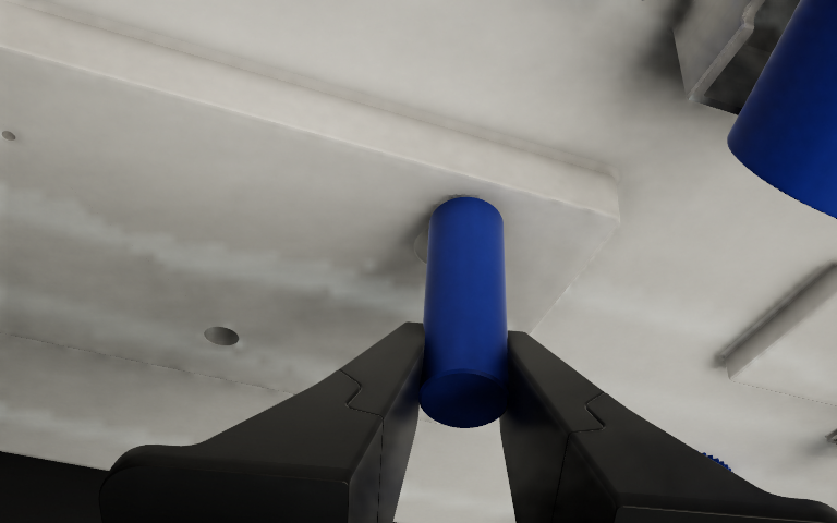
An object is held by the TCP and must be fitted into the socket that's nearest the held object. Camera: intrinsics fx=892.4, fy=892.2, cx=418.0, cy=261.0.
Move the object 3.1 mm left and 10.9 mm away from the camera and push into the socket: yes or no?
No. Tilt the object's back end 10 deg away from the camera, pivoting on its leading end. Then make that move, and push it straight in.
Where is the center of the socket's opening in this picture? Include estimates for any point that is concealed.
(451, 248)
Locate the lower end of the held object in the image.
(466, 225)
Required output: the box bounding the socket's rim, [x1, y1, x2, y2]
[414, 224, 488, 270]
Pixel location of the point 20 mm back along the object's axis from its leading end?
(465, 288)
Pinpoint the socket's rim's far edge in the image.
(451, 270)
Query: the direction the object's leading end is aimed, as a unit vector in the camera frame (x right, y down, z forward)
[0.05, -0.66, 0.75]
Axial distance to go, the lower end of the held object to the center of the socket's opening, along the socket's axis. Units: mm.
2.3 mm
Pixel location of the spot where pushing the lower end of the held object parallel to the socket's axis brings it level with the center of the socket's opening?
(466, 217)
